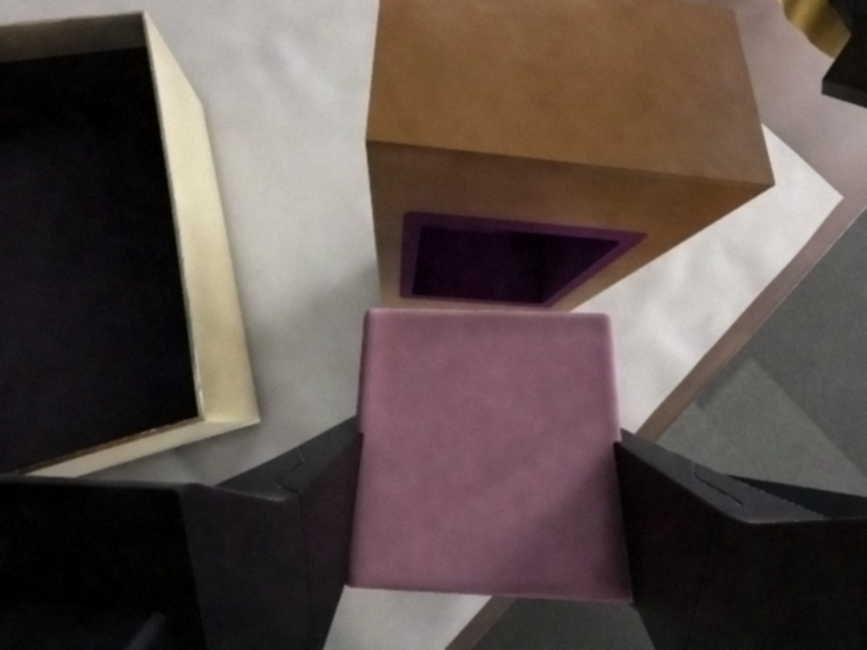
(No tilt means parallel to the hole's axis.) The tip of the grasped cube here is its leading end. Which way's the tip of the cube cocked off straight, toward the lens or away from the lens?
Toward
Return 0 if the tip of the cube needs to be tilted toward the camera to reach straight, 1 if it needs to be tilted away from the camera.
1
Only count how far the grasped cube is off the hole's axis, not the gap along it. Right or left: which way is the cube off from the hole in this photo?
It's off to the left.
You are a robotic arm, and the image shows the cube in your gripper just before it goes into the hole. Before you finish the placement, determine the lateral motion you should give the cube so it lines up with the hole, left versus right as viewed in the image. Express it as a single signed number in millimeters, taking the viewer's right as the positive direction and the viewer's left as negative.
+7 mm
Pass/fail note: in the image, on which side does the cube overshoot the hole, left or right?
Left
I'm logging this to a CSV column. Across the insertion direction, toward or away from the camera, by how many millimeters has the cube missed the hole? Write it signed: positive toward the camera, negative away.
16
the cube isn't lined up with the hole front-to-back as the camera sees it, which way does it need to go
back, away from the camera
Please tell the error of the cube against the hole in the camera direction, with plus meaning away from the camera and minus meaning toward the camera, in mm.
-16 mm
